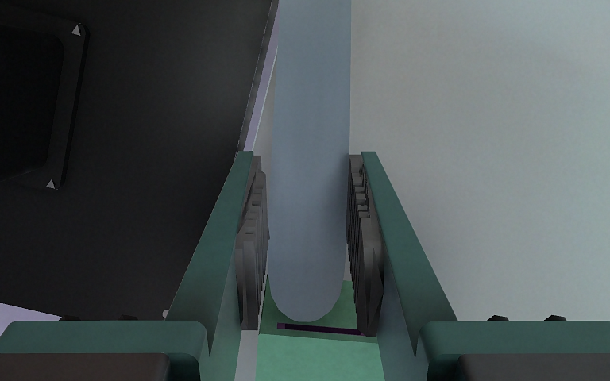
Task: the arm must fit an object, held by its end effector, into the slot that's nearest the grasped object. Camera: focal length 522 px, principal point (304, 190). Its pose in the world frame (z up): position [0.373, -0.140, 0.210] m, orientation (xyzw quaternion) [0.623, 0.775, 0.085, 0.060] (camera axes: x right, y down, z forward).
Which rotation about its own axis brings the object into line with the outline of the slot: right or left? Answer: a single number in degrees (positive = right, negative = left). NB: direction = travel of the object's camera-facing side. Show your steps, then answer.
Across its leading end, its midline runs from (288, 320) to (320, 320)
Matched to the slot, that would run from (288, 319) to (320, 320)
So it's rolled about 2° right
So: -2
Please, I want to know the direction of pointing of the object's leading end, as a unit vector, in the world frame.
[0.98, 0.18, -0.08]
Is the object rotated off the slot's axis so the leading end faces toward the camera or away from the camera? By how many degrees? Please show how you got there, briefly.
If it were straight, the object would be seen about 53° from end-on
It's seen about 60° from end-on
Its rear end leans 60 - 53 = 7° away from the camera, so its leading end points toward the camera
So: 7° toward
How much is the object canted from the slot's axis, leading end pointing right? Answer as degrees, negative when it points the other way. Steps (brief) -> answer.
Leading end at (304, 320)
50 mm back along its center line: (310, 165)
If it were straight, that would be at (321, 172)
The difference has a component of 13.0 px left
At about 3.56 px/mm, that's 13.0 / 3.56 = 3.7 mm
Its rear end leans asin(3.7 / 50) = 4° that way, so its leading end points right
So: 4
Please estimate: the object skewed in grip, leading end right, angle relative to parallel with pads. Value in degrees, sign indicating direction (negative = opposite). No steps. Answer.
-2
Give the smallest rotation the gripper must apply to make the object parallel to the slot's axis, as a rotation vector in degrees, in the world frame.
[-2, 7, -3]
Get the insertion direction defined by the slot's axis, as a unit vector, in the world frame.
[0.97, 0.12, -0.20]
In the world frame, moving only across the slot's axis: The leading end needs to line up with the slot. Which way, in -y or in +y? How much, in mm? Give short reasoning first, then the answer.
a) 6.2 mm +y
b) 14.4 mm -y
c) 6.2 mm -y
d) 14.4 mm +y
Move right ≈ 6.2 mm, along [-0.11, 0.99, 0.09]
Move away from the camera ≈ 0.6 mm, along [-0.21, 0.06, -0.98]
y: 6.2 × 0.99 + 0.6 × 0.06 = 6.2 mm
So: a
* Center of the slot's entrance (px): (323, 329)
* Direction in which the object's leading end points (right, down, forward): [-0.03, 0.96, 0.28]
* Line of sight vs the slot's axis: 52°
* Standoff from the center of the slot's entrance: 3.0 mm
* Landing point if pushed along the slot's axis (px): (303, 327)
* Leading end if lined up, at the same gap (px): (324, 321)
